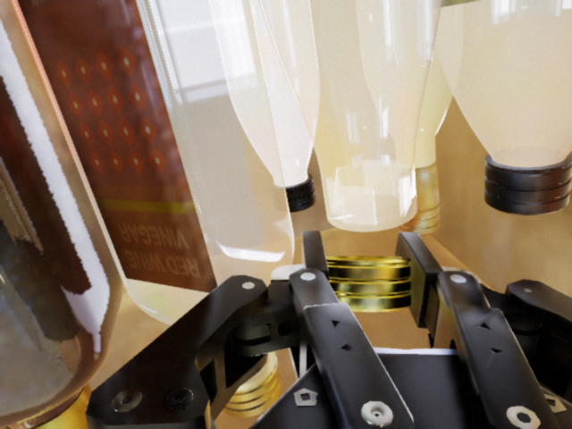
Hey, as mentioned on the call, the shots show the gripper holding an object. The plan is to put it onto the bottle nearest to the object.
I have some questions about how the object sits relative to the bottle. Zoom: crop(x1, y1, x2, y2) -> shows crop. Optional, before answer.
crop(240, 150, 440, 350)
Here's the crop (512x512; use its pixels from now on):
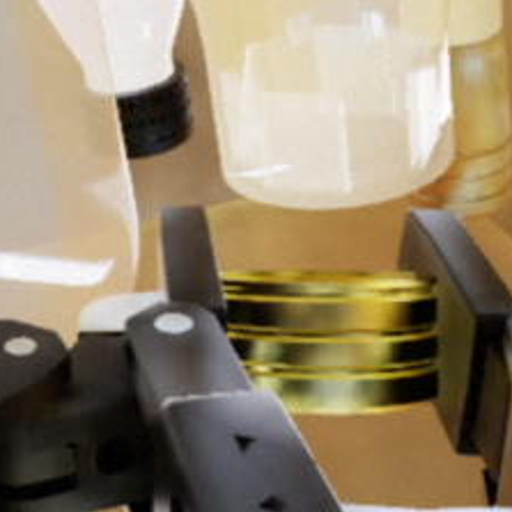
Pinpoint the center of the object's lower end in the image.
[317, 274]
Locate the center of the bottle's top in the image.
[335, 156]
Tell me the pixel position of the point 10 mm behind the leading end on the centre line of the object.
[318, 342]
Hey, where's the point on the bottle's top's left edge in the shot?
[221, 167]
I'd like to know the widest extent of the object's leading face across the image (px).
235 px
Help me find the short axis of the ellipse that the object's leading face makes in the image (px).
12 px
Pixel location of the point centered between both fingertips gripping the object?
[301, 263]
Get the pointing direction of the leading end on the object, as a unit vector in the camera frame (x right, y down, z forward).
[0.00, -1.00, 0.05]
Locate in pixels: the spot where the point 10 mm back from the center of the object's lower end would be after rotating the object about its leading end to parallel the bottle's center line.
[323, 330]
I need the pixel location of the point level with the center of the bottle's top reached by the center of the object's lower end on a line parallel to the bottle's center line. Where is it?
[304, 160]
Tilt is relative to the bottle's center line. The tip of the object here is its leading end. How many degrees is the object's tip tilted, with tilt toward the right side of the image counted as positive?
5.1°
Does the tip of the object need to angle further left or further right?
Further left
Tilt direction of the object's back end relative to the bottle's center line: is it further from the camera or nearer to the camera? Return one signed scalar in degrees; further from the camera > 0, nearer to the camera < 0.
-28.1
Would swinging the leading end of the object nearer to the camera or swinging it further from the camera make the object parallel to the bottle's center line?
nearer
